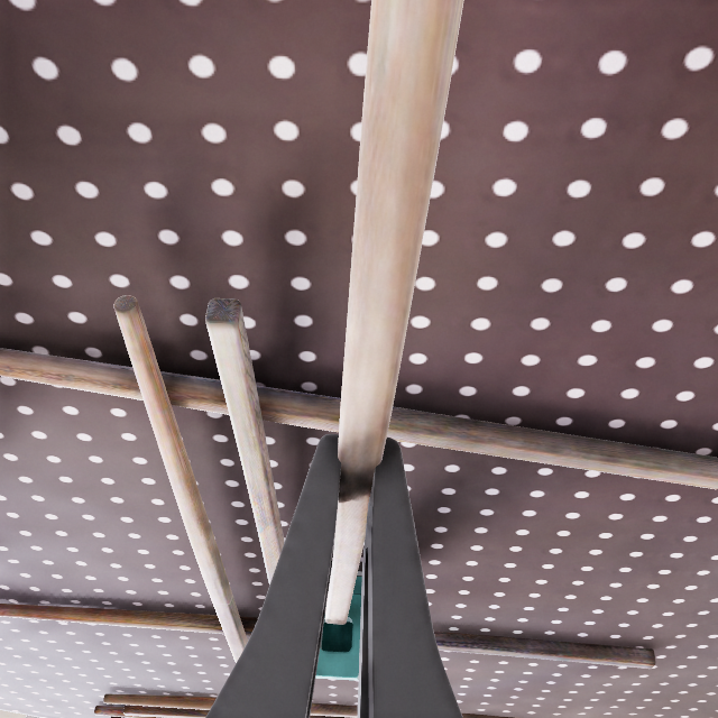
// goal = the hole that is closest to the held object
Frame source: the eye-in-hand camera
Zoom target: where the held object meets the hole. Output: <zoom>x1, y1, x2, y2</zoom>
<zoom>280, 550, 420, 690</zoom>
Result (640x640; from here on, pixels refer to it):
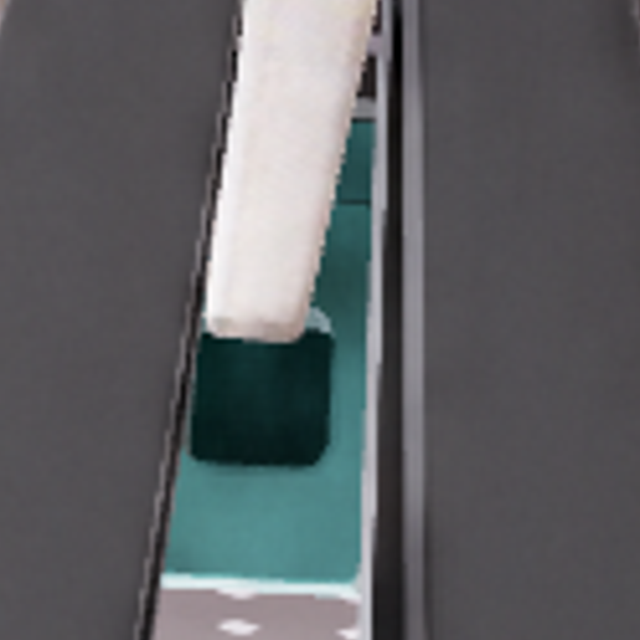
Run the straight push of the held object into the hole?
No. Swing the held object's rear end 4 degrees left and 5 degrees down in the image, pivoting on its leading end. Move the held object 5.7 mm down in the image. Then slide it straight in.
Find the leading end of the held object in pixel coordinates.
(257, 290)
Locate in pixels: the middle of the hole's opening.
(254, 383)
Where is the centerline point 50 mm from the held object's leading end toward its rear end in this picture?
(280, 114)
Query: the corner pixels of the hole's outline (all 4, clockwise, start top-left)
(184, 299), (335, 307), (326, 469), (173, 461)
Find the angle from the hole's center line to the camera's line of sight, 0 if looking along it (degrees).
5 degrees
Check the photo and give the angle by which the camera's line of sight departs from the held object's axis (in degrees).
10 degrees
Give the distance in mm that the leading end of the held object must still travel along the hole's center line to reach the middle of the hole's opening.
Unclear when looking along the axis: about 0 to 16 mm. A look from the side would settle it.
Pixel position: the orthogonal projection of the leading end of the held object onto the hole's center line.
(254, 382)
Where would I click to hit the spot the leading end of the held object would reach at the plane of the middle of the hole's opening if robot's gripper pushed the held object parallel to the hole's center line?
(258, 292)
